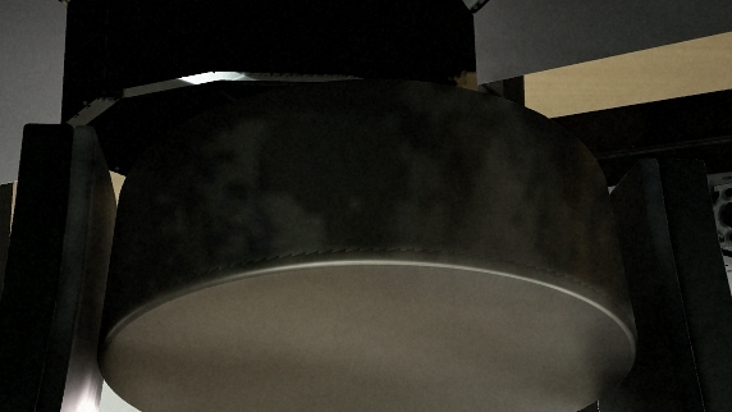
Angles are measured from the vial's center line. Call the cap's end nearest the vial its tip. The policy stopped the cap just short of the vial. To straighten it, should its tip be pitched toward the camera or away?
Its tip should be pitched toward the camera.

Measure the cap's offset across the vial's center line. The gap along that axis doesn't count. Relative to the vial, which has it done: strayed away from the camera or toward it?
toward

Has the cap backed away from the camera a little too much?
No

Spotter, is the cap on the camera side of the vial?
Yes

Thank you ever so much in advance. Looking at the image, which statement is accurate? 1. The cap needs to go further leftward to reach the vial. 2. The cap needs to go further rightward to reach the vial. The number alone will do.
1

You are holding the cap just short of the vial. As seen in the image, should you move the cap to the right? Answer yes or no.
No
